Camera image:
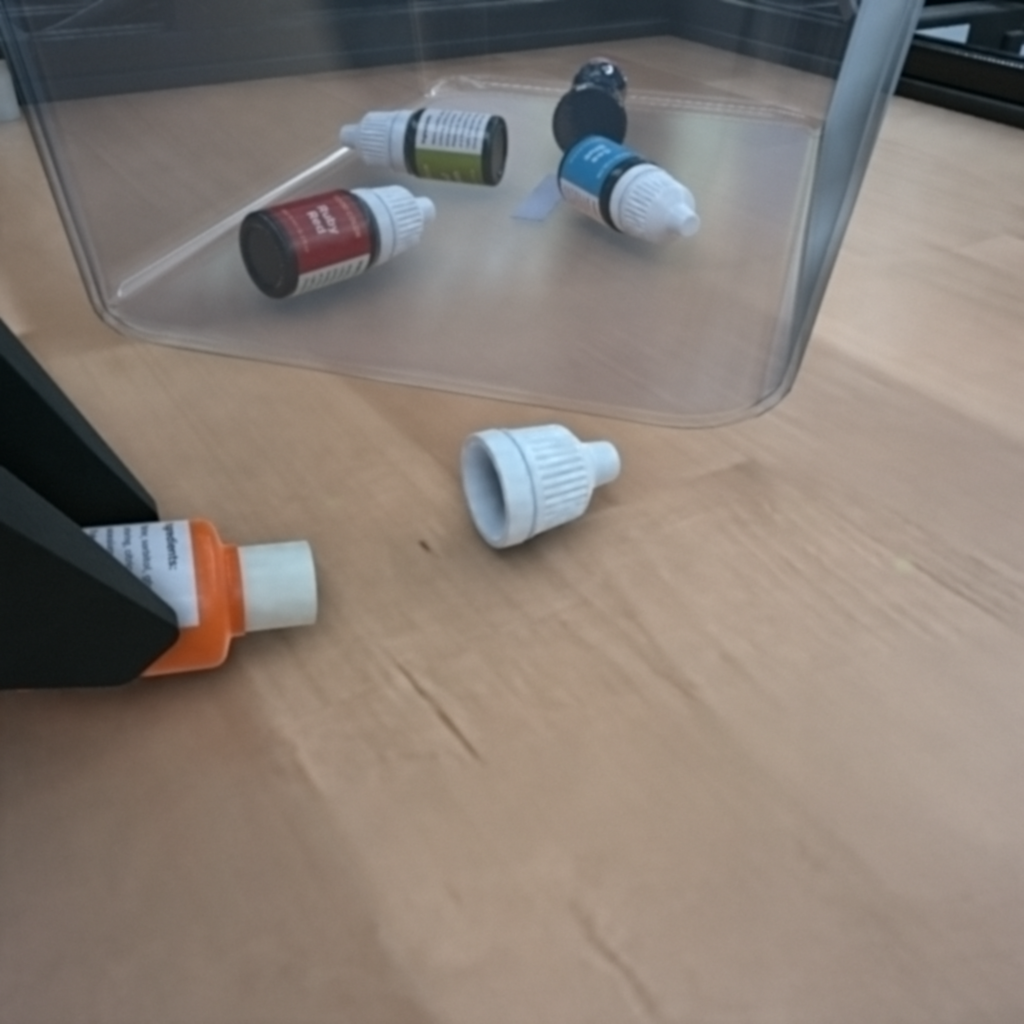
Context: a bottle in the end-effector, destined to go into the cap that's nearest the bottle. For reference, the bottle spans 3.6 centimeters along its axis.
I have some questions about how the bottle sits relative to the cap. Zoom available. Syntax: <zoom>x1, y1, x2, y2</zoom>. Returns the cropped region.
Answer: <zoom>0, 110, 620, 730</zoom>
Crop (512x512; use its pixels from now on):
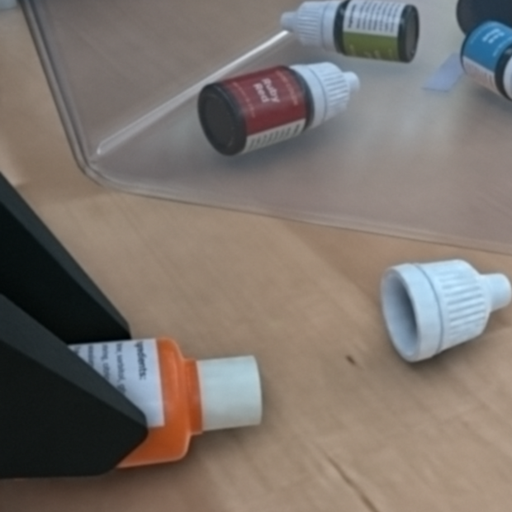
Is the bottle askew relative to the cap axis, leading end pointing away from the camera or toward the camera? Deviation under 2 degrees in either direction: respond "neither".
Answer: toward
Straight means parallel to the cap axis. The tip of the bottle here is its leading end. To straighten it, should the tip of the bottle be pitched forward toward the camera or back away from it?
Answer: The tip should be pitched back away from the camera.
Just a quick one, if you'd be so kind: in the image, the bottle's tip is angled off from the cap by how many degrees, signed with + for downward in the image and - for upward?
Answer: +9.0°
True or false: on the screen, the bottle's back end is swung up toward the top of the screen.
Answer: True
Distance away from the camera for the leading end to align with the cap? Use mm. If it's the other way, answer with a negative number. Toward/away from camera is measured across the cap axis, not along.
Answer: 5.2
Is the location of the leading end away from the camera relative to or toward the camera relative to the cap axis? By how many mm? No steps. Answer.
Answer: toward, 5.2 mm
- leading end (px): (255, 389)
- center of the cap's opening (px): (399, 315)
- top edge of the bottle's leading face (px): (252, 355)
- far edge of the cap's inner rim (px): (386, 319)
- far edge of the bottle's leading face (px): (251, 390)
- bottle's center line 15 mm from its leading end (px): (156, 400)
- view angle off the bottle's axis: 82.5 degrees
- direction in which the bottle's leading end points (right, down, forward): [0.94, -0.08, 0.32]
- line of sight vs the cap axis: 69.3 degrees
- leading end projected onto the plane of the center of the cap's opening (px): (418, 346)
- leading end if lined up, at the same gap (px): (240, 354)
